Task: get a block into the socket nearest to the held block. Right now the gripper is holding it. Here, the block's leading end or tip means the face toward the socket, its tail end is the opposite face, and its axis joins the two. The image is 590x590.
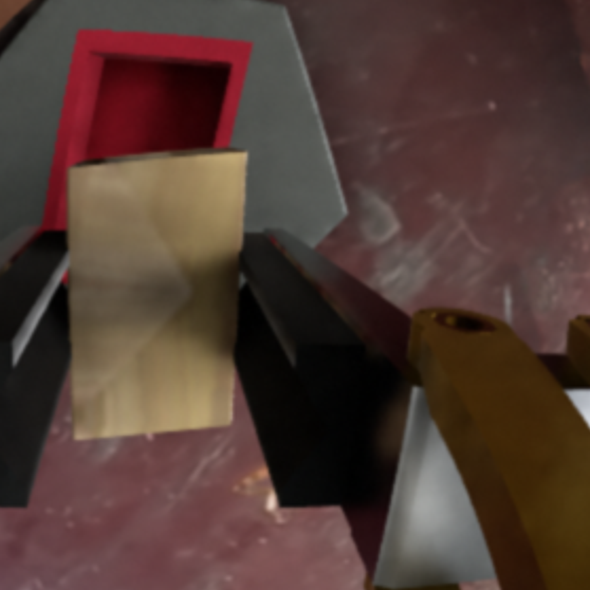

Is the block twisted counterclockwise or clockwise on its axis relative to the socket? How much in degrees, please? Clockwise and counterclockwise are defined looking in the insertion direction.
Counterclockwise, 10.2°
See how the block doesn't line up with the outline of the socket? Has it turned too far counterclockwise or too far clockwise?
counterclockwise
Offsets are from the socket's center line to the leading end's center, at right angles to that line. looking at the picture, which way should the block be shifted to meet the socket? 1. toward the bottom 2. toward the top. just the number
2
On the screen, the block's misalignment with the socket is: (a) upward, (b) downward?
(b) downward
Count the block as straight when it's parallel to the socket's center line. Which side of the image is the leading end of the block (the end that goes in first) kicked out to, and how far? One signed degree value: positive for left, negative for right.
10.2°
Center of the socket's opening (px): [136, 163]
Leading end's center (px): [153, 269]
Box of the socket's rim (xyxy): [49, 52, 232, 274]
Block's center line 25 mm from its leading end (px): [153, 298]
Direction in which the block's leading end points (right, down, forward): [-0.07, -0.36, 0.93]
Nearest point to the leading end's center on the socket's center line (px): [110, 170]
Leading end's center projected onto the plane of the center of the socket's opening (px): [171, 247]
